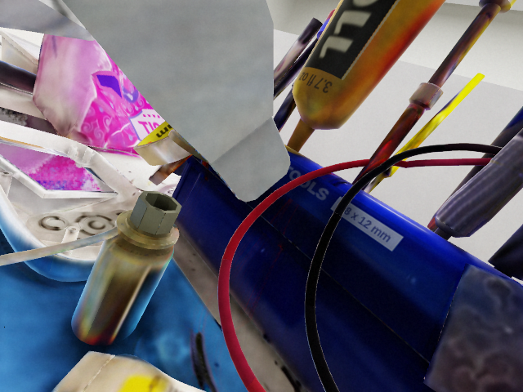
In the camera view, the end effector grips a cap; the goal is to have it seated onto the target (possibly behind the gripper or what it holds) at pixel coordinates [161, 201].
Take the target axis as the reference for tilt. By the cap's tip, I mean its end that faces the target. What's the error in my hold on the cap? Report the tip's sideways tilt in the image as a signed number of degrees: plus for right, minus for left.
-4°

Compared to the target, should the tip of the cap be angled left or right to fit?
Right.

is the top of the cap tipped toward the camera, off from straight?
no

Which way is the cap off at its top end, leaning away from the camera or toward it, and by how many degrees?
Away from the camera, 2°

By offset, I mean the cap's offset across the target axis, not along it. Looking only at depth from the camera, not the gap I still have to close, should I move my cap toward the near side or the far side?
Toward the near side.

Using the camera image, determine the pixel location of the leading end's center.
[198, 151]

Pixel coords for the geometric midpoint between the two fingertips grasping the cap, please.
[238, 159]

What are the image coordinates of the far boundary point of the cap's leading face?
[199, 147]

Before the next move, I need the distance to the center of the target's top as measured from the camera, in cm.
8.1 cm

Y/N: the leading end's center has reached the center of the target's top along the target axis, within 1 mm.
No

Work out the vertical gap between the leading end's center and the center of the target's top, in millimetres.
20.1 mm

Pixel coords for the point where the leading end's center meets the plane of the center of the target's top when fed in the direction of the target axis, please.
[173, 204]
